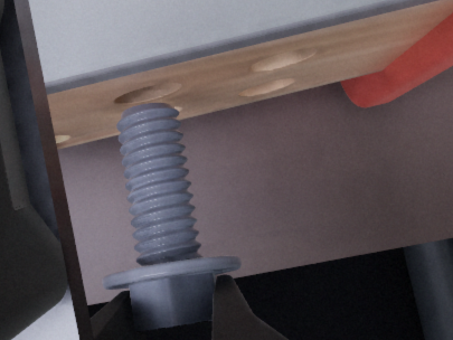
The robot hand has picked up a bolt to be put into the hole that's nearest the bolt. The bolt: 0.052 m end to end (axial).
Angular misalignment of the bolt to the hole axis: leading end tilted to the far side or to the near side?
far side

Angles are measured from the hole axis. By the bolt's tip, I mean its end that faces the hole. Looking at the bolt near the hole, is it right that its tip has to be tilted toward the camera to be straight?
Yes

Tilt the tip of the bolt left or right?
Left

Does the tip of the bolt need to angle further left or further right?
Further left

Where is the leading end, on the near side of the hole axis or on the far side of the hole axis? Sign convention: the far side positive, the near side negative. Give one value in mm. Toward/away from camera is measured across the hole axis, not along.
-4

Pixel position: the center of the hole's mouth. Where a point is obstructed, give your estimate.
(147, 93)

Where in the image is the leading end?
(148, 110)

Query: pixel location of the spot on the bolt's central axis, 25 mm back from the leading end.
(163, 210)

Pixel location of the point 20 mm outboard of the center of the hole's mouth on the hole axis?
(166, 170)

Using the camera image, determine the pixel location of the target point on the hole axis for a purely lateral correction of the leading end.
(152, 112)

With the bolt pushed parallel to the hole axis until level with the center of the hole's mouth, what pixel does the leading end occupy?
(143, 91)

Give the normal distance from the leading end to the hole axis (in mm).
4
